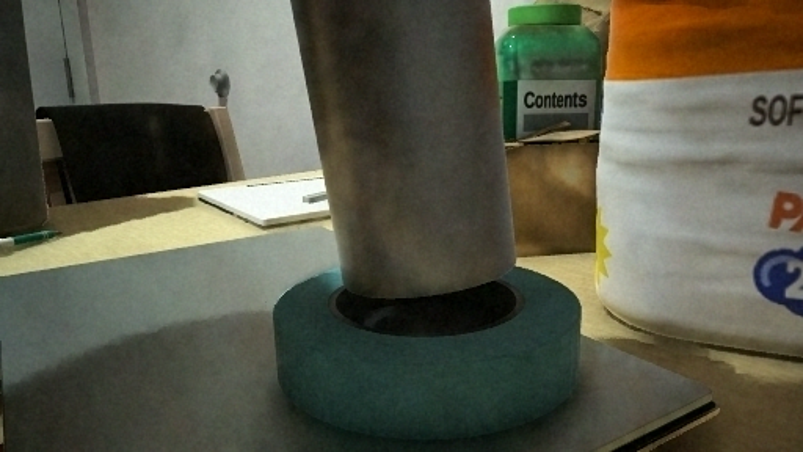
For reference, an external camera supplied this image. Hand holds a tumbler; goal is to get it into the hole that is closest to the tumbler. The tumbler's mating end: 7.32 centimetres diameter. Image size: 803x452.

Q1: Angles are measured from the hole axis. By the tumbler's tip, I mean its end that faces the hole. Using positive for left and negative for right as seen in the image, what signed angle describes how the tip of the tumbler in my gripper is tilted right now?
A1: -7°
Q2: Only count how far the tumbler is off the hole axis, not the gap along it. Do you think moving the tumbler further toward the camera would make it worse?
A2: No
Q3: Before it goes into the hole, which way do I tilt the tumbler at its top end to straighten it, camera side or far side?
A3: Camera side
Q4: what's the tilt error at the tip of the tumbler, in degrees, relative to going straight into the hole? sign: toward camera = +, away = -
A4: +4°
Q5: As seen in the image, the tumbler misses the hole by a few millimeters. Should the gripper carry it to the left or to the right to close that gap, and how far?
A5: To the left, 1.9 mm
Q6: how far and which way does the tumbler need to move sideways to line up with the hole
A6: 1.9 mm left
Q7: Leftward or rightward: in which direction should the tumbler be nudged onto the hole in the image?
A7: Leftward
